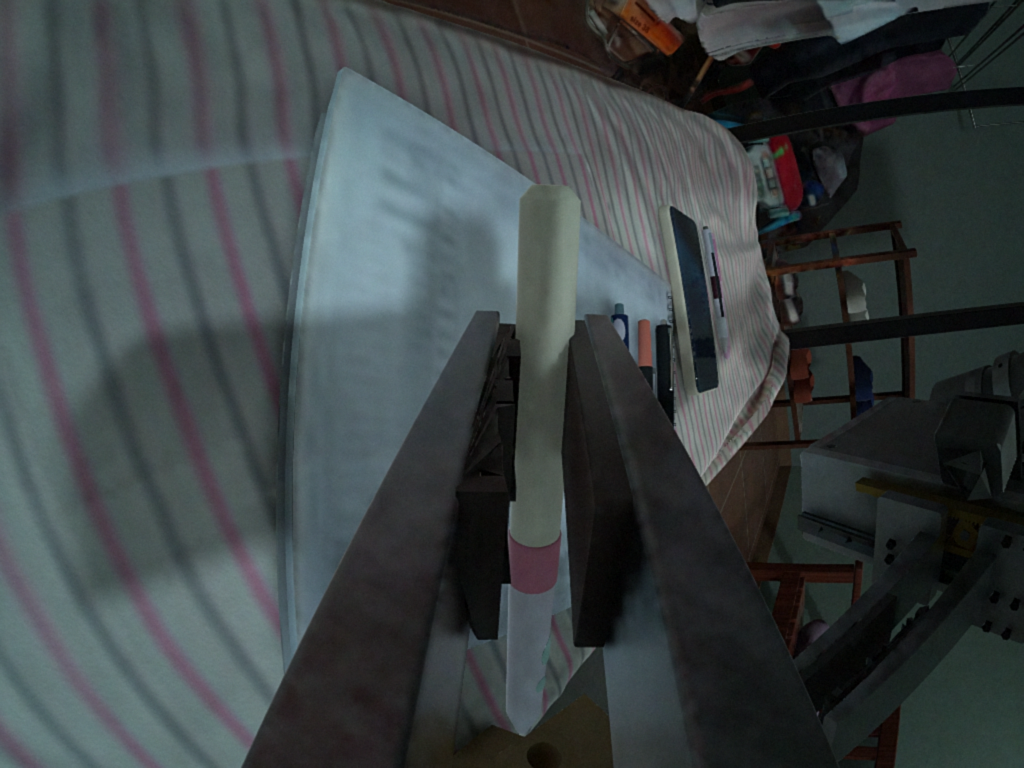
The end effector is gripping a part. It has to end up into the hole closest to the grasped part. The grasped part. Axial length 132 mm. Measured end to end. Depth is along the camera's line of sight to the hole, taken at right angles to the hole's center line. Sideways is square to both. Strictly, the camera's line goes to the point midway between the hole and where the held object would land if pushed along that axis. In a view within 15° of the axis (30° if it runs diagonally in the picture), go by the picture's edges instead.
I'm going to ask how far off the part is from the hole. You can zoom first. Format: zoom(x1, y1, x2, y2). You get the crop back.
zoom(400, 578, 590, 768)
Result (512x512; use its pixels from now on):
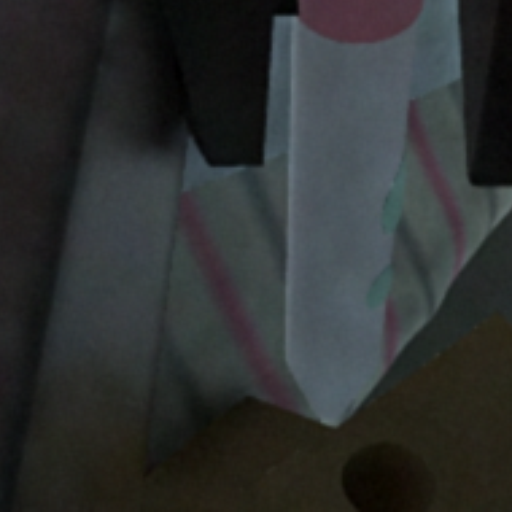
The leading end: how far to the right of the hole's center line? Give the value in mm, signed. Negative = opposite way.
-10
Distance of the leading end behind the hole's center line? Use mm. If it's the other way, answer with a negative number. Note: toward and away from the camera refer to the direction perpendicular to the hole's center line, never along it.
-9
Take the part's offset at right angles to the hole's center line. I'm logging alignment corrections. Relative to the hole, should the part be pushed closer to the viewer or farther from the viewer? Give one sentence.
It should be pushed farther from the viewer.
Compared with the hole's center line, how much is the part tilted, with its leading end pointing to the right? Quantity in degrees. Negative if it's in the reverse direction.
9
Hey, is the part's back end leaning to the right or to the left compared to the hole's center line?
left
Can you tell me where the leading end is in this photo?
(328,408)
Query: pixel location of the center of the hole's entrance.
(389,482)
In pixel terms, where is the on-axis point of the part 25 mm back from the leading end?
(337,281)
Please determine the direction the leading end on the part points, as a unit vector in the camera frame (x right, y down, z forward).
[-0.02, 0.92, 0.40]
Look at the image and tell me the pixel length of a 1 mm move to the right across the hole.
8.3
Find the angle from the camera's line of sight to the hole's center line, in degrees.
27 degrees
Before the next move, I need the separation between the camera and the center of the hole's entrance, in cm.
18.0 cm
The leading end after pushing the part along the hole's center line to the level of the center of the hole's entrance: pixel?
(283,502)
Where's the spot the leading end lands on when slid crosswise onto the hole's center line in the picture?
(447,386)
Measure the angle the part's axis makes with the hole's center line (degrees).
9 degrees
